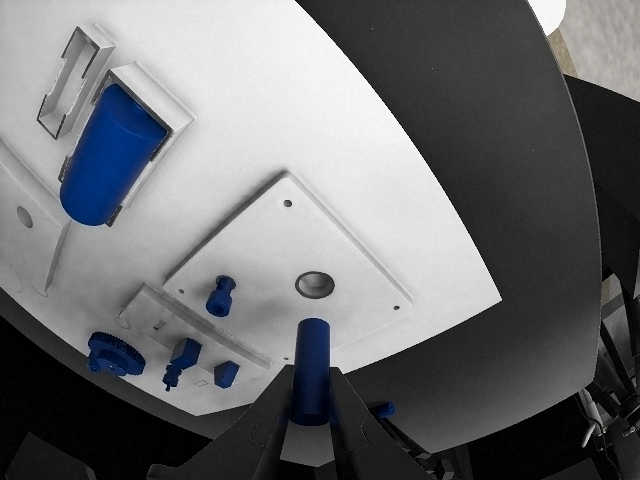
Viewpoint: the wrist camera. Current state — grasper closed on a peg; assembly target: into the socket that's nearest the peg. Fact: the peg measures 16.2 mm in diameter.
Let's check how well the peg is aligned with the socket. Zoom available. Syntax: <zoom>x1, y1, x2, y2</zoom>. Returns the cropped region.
<zoom>180, 240, 420, 480</zoom>
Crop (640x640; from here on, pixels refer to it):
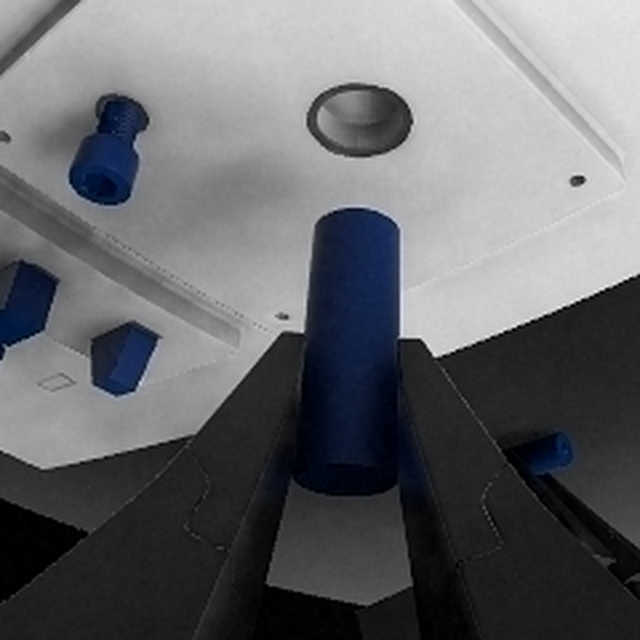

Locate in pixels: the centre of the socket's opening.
(359,121)

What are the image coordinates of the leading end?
(356,231)

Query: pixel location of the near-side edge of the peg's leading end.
(357,205)

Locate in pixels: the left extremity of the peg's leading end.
(313,229)

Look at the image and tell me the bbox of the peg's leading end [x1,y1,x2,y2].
[313, 205, 399, 255]

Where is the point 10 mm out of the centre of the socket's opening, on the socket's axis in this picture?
(358,159)

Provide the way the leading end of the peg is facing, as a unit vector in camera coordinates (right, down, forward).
[0.03, -0.61, 0.79]

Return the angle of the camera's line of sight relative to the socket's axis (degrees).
46 degrees

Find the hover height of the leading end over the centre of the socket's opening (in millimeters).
21.7 mm

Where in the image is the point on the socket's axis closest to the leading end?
(356,207)

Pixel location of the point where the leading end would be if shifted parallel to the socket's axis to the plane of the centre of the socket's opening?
(360,146)

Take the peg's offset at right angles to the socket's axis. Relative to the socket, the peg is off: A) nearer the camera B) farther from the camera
B

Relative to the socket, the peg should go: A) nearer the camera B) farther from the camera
A

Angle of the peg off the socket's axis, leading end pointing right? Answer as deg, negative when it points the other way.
0
